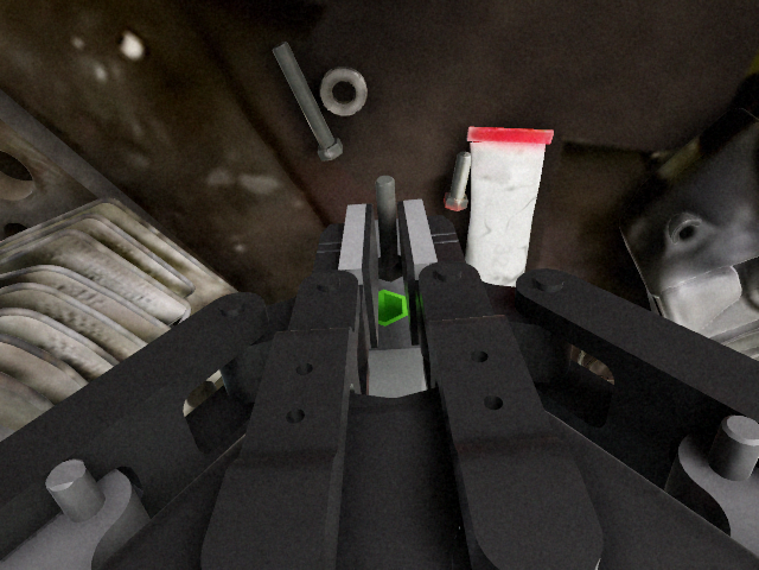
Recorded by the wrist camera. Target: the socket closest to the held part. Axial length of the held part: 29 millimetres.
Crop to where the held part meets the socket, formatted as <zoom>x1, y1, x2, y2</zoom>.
<zoom>210, 150, 450, 390</zoom>
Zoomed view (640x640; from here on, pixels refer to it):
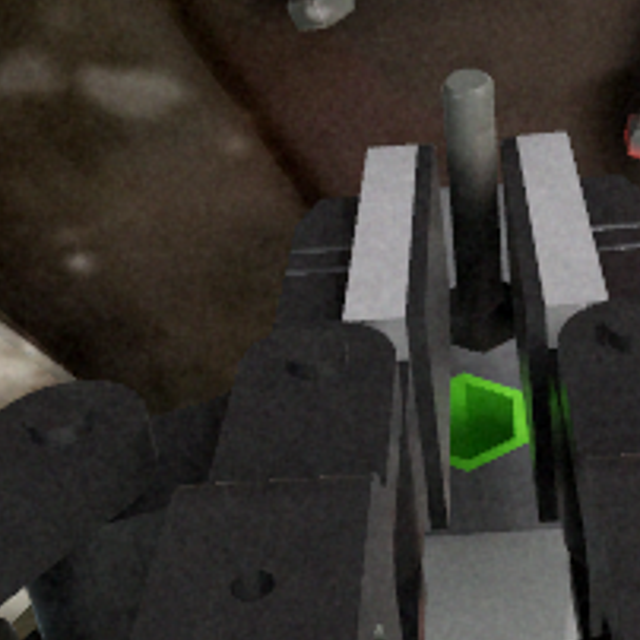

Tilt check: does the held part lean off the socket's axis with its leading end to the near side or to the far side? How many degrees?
Near side, 6.1°

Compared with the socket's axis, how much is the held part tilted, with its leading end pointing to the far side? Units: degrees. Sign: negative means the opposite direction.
-6.1

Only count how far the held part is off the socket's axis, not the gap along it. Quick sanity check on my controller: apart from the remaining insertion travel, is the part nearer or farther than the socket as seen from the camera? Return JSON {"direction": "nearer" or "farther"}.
{"direction": "nearer"}

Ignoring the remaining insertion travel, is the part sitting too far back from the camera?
No.
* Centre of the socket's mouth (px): (466, 420)
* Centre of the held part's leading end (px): (482, 331)
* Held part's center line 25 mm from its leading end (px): (466, 125)
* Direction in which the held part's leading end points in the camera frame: [0.07, 0.79, 0.61]
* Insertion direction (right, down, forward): [0.05, 0.72, 0.69]
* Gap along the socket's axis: 17.8 mm
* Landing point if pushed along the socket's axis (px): (488, 442)
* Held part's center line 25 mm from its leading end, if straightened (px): (472, 139)
